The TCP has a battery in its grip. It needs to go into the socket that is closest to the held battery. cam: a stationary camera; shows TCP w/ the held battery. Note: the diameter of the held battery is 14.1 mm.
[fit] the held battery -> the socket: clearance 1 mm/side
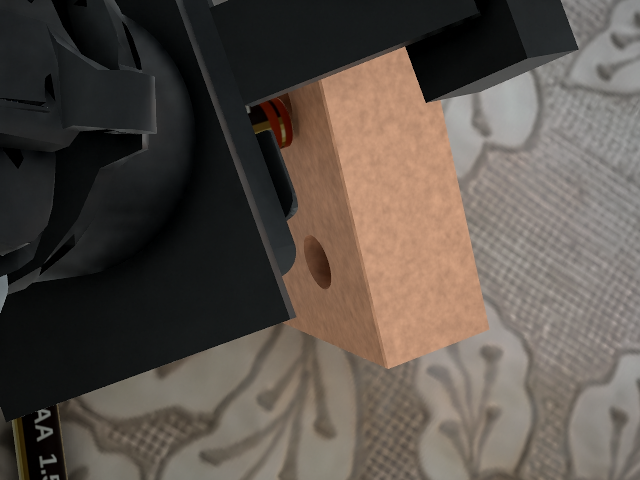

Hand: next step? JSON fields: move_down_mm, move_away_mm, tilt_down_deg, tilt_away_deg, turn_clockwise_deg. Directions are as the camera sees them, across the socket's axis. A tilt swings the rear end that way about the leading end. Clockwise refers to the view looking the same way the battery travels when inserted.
{"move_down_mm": -5.5, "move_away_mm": 3.3, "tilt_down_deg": 0, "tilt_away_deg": -1, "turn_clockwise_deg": 0}
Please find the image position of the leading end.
[283, 120]
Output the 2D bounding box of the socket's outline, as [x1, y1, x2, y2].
[265, 72, 292, 129]
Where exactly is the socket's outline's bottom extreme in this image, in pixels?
[287, 129]
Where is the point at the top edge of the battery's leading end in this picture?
[275, 95]
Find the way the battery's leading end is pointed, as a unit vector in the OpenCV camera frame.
[0.88, -0.31, 0.36]
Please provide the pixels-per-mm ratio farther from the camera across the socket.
1.4
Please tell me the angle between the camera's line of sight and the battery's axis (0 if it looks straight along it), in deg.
68.9°
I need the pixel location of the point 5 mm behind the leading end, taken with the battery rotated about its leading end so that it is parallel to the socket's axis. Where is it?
[266, 126]
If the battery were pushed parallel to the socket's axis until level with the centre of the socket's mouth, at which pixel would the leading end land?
[289, 119]
